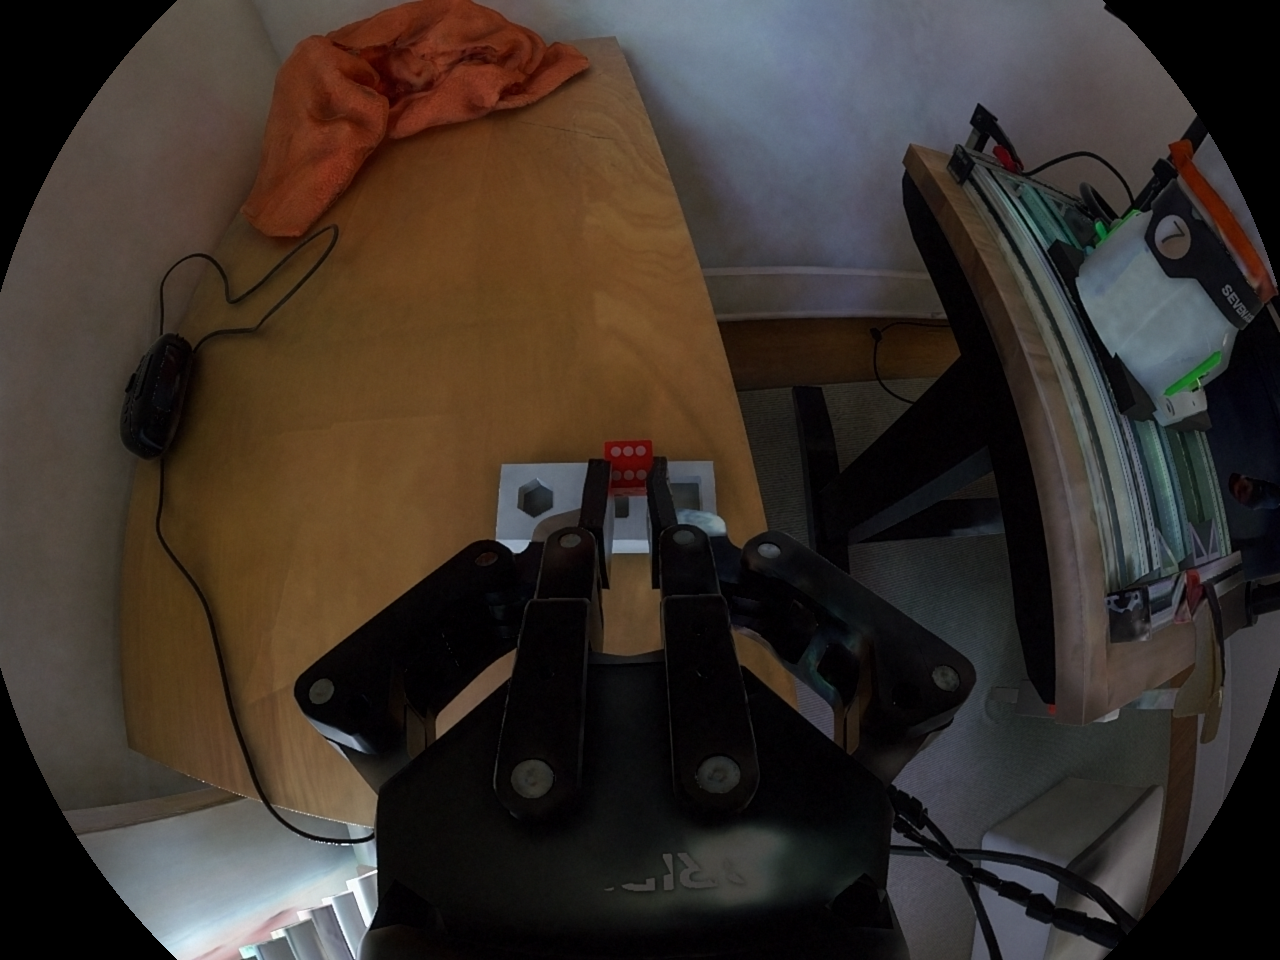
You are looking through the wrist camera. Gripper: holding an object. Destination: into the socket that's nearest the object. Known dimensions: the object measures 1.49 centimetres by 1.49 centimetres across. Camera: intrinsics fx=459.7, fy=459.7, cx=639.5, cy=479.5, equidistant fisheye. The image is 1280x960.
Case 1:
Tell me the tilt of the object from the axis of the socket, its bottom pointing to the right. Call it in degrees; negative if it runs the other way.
1

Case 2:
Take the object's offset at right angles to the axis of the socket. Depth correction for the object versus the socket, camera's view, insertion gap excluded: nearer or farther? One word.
farther

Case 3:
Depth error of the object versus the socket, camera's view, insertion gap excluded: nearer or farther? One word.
nearer

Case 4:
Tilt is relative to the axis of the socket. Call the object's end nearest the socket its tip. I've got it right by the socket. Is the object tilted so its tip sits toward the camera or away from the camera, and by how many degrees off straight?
Tip away from the camera, 5°

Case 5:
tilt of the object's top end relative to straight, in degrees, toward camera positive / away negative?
+5°

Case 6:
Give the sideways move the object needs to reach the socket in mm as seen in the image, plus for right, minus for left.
-9.6 mm

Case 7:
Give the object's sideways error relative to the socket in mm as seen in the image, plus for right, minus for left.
+9.6 mm

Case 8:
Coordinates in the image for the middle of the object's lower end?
(630, 475)

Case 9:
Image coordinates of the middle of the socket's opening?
(607, 497)

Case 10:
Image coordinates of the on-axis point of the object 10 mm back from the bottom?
(629, 467)

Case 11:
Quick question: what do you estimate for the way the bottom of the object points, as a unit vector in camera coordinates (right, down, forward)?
[0.02, 0.23, 0.97]

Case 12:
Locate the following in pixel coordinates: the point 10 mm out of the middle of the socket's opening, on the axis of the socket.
(605, 489)

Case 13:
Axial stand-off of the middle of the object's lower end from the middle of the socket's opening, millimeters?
27.2 mm

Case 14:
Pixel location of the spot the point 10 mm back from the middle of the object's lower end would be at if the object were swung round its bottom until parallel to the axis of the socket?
(629, 464)
